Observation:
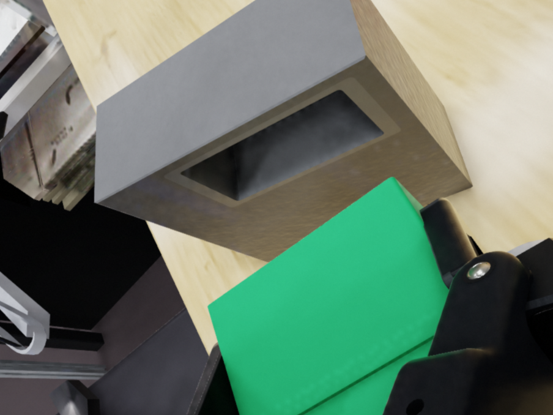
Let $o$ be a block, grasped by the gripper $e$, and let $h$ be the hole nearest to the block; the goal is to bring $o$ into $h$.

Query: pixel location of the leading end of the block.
(321, 259)

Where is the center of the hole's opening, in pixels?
(281, 153)

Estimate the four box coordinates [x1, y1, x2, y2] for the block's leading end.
[205, 174, 431, 323]

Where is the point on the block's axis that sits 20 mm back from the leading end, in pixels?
(350, 321)

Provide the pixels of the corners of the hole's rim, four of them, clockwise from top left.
(178, 173), (340, 88), (385, 133), (237, 201)

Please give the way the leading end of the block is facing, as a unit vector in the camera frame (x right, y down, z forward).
[-0.35, -0.74, 0.57]

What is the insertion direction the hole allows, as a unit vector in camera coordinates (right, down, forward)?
[-0.15, -0.88, 0.45]

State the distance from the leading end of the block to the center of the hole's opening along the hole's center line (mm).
43.7

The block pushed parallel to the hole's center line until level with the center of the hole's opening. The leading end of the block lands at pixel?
(296, 133)

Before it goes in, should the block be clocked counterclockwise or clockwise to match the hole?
counterclockwise

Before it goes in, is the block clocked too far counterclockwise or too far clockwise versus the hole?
clockwise

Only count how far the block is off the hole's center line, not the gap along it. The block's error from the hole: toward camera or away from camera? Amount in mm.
Toward camera, 10.6 mm.

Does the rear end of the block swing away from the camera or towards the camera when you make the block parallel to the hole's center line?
Away

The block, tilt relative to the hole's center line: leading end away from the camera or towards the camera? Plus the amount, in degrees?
9 degrees away

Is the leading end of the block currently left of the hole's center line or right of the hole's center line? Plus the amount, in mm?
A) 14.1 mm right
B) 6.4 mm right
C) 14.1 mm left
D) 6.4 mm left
B

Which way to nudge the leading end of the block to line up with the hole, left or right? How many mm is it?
6.4 mm left

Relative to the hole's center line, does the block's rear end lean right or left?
Right

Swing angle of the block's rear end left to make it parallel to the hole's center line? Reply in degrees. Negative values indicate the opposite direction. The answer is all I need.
+13
